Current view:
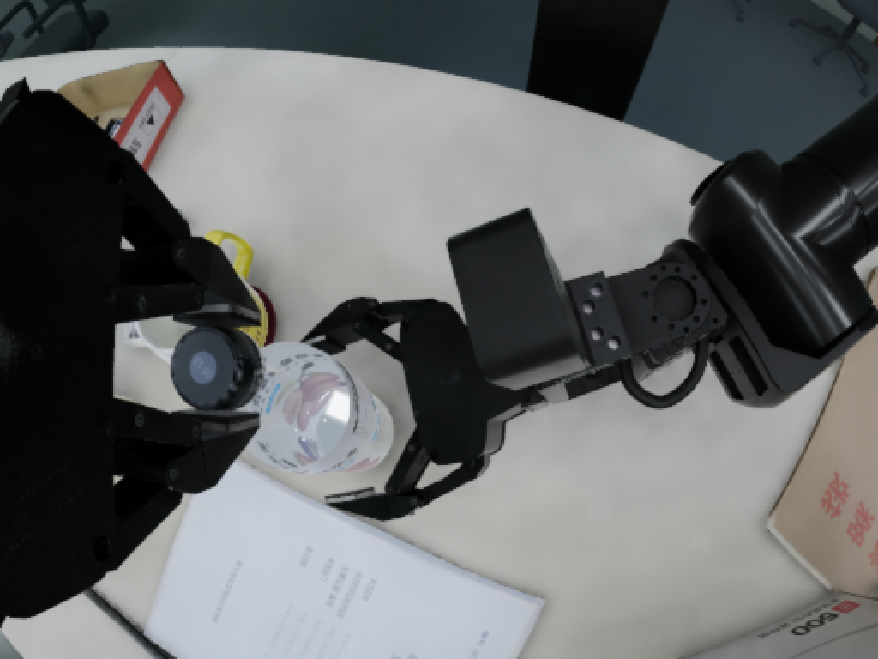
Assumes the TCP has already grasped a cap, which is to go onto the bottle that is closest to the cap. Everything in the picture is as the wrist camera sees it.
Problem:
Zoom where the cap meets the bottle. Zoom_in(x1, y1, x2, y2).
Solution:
zoom_in(140, 280, 320, 460)
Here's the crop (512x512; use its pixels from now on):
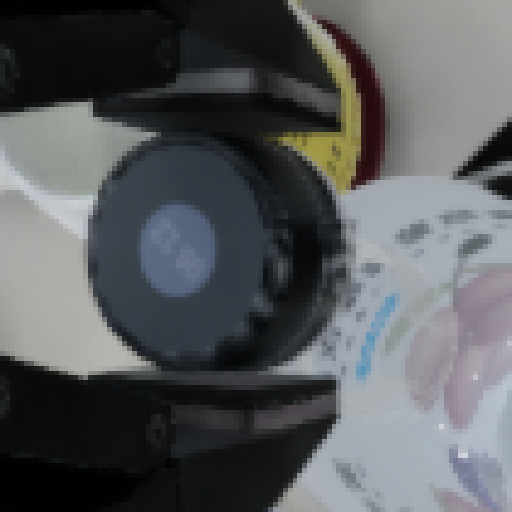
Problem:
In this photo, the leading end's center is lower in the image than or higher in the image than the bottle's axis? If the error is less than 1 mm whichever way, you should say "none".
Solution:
Higher
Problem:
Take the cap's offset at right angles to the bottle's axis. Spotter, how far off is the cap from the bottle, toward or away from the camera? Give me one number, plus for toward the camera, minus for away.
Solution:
-6.5 mm
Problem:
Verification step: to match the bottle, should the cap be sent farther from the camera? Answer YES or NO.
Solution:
NO
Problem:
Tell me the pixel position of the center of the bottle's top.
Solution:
(326, 315)
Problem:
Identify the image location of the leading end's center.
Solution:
(251, 253)
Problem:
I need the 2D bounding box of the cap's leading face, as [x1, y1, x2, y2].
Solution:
[155, 137, 355, 370]
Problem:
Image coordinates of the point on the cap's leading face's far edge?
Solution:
(161, 212)
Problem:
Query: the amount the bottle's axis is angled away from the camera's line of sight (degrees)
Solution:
27
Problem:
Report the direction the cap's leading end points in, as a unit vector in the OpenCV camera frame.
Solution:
[0.02, 0.11, 0.99]
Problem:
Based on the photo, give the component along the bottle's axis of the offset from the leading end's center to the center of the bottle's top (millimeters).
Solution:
15.8
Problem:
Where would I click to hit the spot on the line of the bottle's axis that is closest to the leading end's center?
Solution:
(278, 294)
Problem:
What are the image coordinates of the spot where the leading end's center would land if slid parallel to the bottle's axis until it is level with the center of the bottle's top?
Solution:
(300, 277)
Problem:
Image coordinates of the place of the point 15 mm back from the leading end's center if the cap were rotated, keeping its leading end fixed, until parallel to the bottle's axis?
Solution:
(198, 227)
